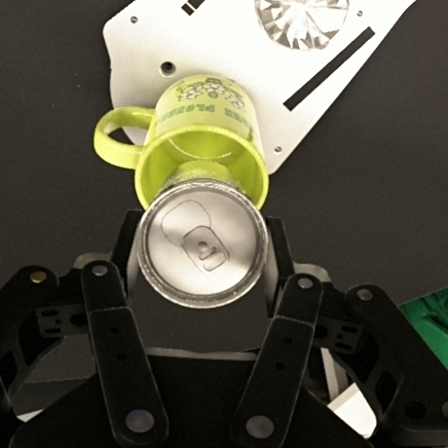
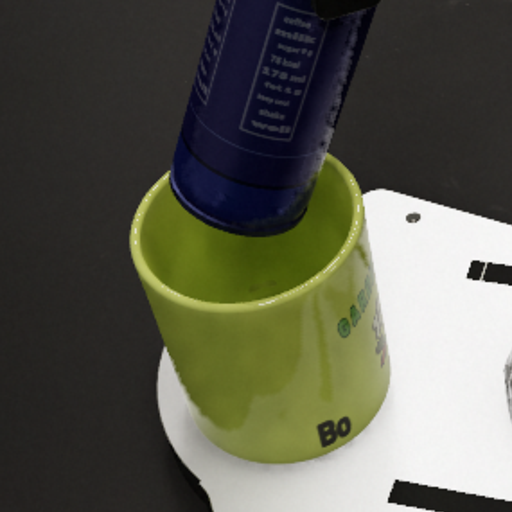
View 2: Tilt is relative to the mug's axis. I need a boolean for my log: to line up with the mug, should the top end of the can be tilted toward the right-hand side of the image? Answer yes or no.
no
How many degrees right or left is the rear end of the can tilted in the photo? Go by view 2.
26° right.
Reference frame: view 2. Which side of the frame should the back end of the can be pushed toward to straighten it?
Left
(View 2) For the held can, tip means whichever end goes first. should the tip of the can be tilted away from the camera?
yes
